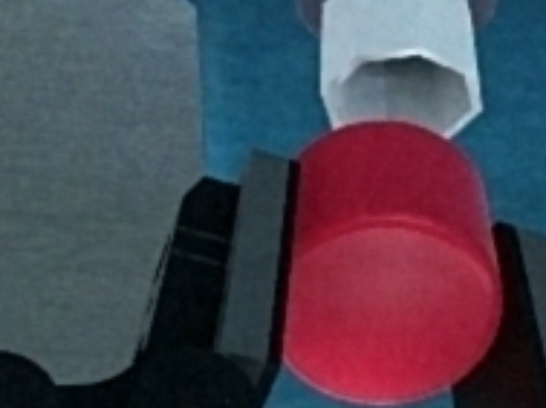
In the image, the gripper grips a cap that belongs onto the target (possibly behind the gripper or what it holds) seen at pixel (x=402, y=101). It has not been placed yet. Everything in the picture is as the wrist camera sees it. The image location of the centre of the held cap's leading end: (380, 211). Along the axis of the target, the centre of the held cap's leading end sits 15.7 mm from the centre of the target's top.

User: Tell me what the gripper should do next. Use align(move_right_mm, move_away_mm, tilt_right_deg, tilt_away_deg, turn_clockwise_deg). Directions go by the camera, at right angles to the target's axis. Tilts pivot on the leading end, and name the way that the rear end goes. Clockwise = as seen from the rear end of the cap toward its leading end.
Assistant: align(3.7, -4.4, -1, 20, 0)
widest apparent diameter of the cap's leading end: 211 px
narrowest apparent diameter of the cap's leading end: 177 px
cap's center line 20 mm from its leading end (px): (384, 315)
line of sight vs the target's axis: 52°
